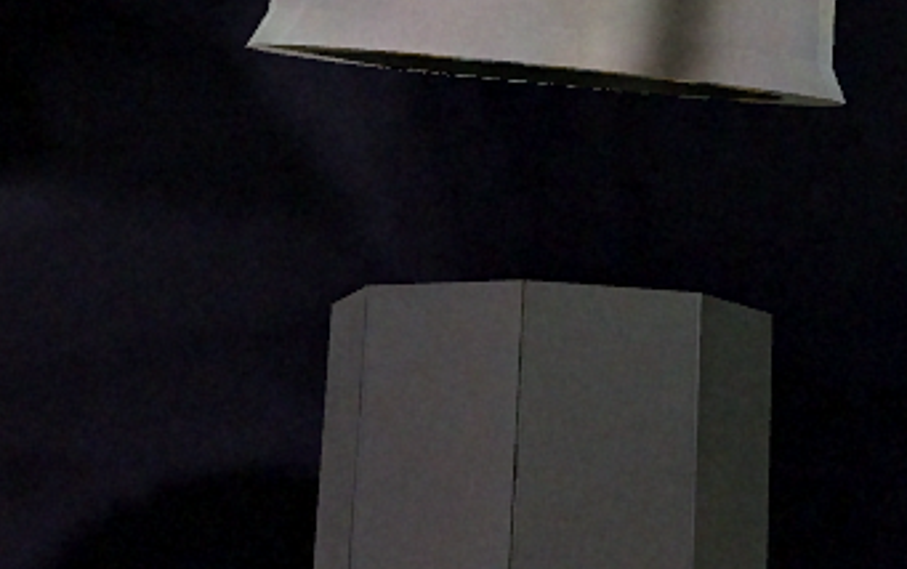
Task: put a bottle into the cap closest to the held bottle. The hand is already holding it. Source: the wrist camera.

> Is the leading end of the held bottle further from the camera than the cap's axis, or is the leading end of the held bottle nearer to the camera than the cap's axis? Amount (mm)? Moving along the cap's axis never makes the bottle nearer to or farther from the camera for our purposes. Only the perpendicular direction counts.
Hard to tell from this view: somewhere between 1 mm nearer and 12 mm further. A closer look or another angle would help.
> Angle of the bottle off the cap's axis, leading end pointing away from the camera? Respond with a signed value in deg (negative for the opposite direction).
11
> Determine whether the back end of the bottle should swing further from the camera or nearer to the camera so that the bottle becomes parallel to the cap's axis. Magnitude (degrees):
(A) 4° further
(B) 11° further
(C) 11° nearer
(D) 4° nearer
B
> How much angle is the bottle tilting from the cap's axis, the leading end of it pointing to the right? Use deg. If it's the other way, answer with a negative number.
-4
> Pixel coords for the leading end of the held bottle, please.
(551, 306)
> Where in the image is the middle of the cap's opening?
(550, 76)
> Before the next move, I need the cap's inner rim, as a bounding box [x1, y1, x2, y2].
[310, 50, 782, 100]
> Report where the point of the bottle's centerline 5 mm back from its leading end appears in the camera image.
(546, 435)
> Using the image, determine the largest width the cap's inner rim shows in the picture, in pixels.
474 px
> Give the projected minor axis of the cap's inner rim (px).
17 px
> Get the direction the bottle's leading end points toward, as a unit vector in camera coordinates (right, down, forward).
[0.02, -0.96, 0.27]
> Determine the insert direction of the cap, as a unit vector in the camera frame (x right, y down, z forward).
[0.09, -0.99, 0.09]
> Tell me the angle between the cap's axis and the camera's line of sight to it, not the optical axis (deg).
88°
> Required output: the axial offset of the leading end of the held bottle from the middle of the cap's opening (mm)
9 mm
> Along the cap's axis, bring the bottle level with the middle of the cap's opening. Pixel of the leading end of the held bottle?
(574, 79)
